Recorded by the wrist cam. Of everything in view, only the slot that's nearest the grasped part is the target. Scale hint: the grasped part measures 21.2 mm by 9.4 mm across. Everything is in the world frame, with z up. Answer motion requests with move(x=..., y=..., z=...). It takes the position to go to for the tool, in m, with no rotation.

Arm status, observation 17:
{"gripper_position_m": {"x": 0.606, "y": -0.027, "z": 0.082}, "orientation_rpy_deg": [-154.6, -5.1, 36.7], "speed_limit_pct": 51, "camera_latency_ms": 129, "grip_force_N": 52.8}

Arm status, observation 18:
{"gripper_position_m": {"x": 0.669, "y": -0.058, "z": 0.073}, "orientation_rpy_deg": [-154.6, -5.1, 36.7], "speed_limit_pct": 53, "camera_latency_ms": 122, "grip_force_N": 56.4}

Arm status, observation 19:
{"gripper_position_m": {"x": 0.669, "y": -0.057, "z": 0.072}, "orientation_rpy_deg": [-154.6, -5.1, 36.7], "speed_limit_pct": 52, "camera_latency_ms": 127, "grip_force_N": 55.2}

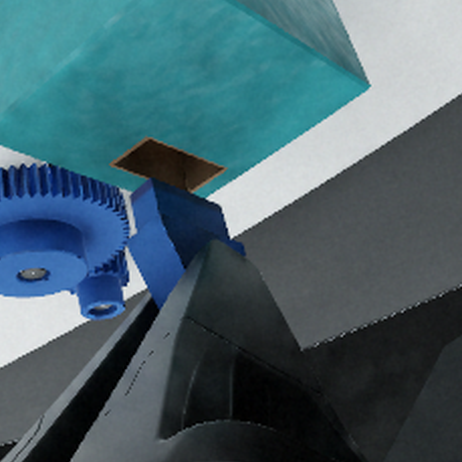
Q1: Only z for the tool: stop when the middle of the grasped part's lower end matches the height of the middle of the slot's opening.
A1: move(x=0.669, y=-0.057, z=0.062)
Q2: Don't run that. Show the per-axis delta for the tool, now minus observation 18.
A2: {"x": 0.000, "y": 0.001, "z": -0.001}
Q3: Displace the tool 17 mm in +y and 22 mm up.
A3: move(x=0.669, y=-0.040, z=0.094)
